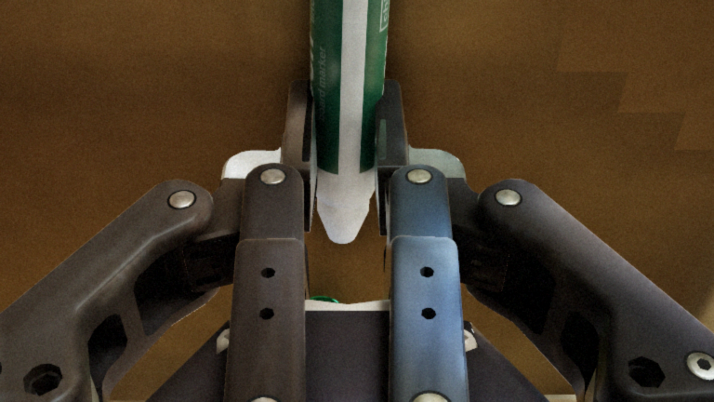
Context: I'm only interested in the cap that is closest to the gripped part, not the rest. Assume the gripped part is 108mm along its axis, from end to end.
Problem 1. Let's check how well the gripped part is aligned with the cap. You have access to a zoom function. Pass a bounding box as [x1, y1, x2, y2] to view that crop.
[180, 80, 480, 380]
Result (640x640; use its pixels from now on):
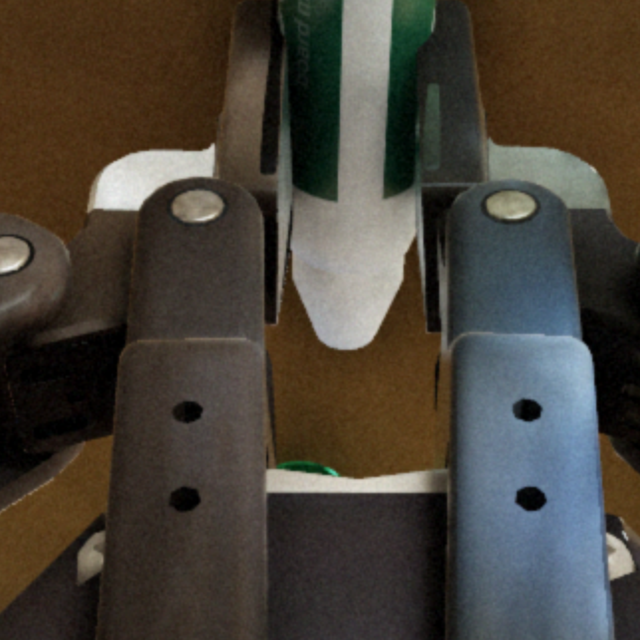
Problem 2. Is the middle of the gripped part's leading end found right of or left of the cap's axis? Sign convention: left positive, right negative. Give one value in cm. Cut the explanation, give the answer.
-0.6
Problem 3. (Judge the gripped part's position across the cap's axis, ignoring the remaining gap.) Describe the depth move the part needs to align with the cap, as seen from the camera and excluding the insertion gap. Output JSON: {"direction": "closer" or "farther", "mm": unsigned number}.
{"direction": "farther", "mm": 3}
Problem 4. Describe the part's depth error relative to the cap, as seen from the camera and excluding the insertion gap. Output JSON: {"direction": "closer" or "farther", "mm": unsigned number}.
{"direction": "closer", "mm": 3}
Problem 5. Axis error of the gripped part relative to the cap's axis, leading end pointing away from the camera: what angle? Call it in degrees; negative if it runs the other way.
1
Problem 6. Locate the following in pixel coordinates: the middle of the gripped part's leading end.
(345, 329)
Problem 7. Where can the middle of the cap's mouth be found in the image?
(298, 499)
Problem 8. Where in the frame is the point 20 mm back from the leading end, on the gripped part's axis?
(349, 211)
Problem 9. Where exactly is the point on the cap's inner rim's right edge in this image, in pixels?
(348, 499)
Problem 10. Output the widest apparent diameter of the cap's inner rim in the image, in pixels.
98
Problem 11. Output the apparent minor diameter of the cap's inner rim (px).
73
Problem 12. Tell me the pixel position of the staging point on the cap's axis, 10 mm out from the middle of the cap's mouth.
(298, 452)
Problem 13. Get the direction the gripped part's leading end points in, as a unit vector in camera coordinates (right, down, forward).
[-0.04, 0.77, 0.64]
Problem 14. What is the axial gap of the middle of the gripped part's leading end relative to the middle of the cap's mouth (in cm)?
3.6
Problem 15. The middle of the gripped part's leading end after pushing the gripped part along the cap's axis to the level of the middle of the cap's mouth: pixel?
(341, 512)
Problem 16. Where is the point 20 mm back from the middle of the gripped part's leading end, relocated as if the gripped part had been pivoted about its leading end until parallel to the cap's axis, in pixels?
(348, 209)
